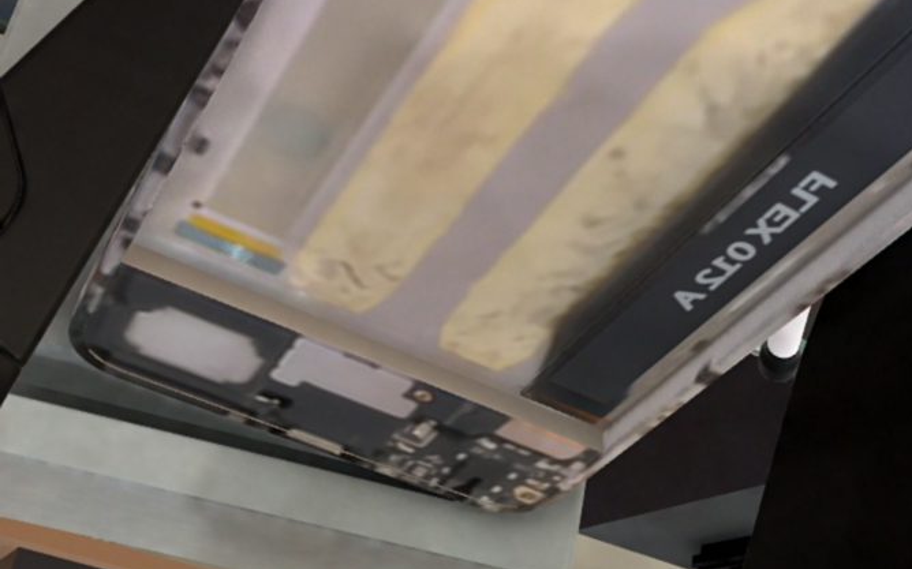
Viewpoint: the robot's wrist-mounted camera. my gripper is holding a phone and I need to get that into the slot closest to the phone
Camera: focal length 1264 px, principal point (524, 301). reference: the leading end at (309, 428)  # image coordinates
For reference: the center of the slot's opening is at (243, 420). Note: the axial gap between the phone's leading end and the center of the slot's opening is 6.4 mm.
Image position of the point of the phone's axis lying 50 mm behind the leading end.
(492, 215)

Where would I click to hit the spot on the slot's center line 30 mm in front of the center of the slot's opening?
(262, 350)

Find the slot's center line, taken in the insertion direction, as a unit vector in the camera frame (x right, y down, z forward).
[-0.27, 0.36, 0.89]

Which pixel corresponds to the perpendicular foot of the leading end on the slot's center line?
(247, 407)

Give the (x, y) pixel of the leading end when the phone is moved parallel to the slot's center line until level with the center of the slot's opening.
(303, 440)

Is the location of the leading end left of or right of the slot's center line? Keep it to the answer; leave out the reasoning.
Right

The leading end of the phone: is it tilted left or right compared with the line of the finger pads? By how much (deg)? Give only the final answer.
Right, 1 degree

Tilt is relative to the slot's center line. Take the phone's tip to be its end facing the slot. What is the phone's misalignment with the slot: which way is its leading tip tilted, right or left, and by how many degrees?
Left, 11 degrees

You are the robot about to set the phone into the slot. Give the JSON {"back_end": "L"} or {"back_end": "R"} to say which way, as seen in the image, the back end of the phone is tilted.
{"back_end": "R"}

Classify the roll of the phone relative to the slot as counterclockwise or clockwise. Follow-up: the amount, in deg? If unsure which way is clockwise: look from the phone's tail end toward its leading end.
Clockwise, 1 degree

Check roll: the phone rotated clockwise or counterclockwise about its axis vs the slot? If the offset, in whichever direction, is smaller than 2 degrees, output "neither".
neither

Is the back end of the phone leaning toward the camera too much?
No
